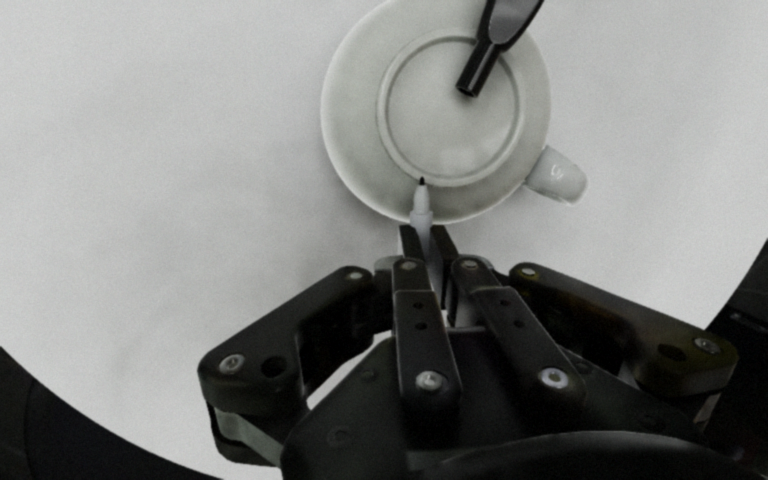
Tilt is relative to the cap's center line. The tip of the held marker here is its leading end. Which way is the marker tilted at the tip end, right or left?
Left
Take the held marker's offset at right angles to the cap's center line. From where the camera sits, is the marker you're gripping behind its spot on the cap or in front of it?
Behind
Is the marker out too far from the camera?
Yes
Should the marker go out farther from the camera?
No
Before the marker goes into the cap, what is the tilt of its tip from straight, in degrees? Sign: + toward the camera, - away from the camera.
+7°
